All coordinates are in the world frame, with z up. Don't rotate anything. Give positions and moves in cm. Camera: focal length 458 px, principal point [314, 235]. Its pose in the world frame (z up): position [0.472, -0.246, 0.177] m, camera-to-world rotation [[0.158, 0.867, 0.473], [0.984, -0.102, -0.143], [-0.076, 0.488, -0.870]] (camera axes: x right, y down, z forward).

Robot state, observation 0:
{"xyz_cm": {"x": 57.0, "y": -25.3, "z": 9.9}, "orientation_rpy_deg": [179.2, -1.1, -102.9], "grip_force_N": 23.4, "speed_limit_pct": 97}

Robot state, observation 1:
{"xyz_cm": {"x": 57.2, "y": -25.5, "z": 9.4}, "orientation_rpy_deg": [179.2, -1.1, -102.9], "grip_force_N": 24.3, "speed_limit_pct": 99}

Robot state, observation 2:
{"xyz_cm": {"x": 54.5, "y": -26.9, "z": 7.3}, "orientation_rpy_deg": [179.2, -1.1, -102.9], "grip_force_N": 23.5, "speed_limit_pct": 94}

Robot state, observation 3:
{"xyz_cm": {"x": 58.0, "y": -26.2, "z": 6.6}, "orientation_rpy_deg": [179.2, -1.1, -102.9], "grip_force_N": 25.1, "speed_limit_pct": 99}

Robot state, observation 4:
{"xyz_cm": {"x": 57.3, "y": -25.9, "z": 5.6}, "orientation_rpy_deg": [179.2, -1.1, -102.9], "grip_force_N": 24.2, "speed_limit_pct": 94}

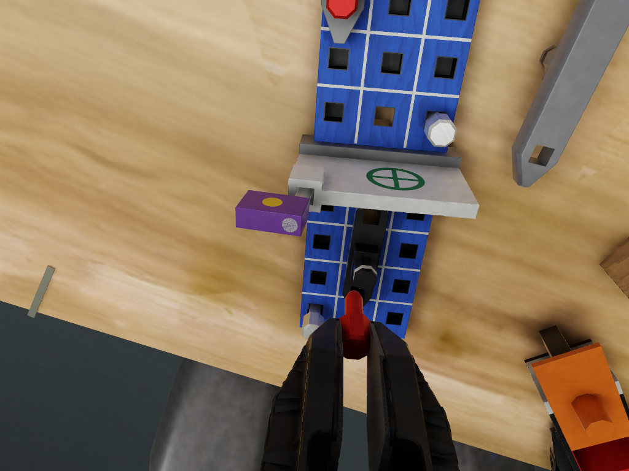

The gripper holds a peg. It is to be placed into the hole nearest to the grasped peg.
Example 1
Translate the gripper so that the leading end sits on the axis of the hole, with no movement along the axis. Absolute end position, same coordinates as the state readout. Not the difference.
{"x": 57.0, "y": -25.0, "z": 5.6}
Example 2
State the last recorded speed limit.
94%
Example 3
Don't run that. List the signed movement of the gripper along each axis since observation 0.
{"x": 0.3, "y": -0.6, "z": -4.3}
